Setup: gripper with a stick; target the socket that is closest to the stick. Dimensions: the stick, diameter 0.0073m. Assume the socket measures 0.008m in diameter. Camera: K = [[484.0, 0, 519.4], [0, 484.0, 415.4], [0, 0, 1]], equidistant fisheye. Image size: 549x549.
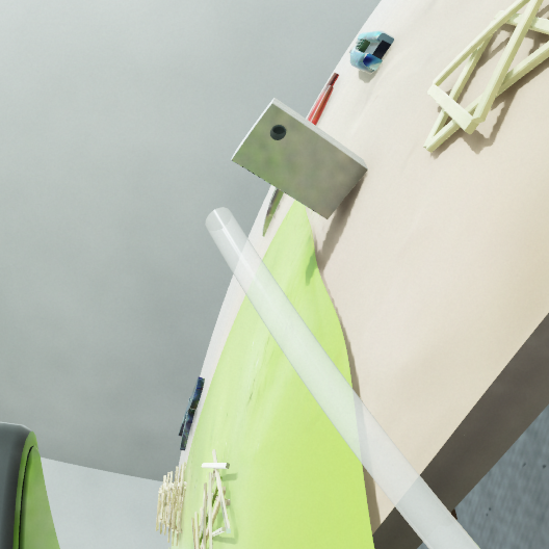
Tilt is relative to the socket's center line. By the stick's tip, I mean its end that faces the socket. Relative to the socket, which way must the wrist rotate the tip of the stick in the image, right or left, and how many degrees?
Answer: Right, 21 degrees

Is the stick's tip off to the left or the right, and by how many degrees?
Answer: The left, 21°

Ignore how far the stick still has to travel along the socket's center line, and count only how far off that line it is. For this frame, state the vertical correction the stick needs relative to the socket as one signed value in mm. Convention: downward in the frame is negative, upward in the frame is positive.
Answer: -6 mm

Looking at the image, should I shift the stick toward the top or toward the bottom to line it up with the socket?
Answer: Shift it toward the bottom of the image.

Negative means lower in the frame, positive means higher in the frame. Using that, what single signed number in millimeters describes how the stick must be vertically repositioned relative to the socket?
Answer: -6 mm

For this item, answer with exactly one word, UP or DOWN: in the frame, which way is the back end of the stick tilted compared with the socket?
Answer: DOWN

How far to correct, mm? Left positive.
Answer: -10 mm

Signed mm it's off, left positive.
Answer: 10 mm
